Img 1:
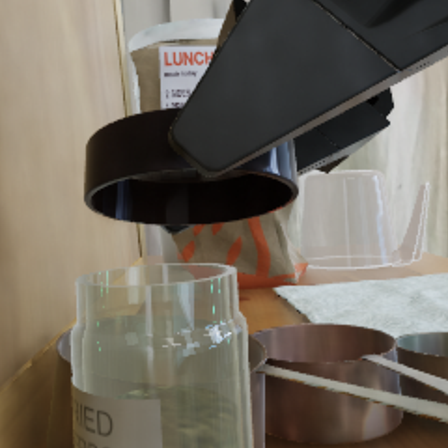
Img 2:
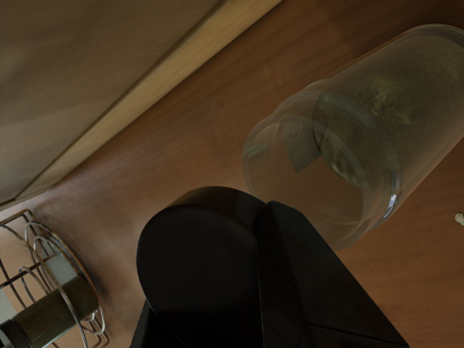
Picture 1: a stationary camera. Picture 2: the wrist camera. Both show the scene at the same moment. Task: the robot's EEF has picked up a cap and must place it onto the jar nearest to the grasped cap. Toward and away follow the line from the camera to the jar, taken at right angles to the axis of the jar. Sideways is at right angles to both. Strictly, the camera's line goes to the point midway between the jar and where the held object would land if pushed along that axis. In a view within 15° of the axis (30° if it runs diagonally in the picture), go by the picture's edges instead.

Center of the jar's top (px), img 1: (156, 273)
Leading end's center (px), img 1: (191, 201)
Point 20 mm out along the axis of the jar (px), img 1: (152, 189)
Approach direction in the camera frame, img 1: [0.06, 1.00, -0.07]
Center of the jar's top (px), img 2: (300, 185)
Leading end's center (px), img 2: (231, 264)
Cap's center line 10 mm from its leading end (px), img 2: (212, 285)
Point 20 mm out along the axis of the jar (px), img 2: (249, 226)
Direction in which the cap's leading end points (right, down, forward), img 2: [0.46, -0.35, 0.82]
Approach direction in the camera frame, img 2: [0.65, -0.43, 0.62]
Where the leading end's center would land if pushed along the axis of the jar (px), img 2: (270, 231)
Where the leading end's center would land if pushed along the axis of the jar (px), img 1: (196, 283)

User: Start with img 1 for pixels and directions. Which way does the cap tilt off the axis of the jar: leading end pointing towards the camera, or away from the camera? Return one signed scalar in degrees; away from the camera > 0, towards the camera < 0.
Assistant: -16.1

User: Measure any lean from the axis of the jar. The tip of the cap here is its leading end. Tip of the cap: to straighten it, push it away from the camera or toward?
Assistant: Away

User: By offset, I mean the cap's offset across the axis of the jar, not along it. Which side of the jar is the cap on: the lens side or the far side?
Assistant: the lens side

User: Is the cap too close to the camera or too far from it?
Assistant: Too close

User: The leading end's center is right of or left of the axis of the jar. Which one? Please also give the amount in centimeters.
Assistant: Right, 0.9 cm

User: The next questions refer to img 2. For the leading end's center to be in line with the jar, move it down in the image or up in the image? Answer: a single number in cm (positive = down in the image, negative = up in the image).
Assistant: -0.4
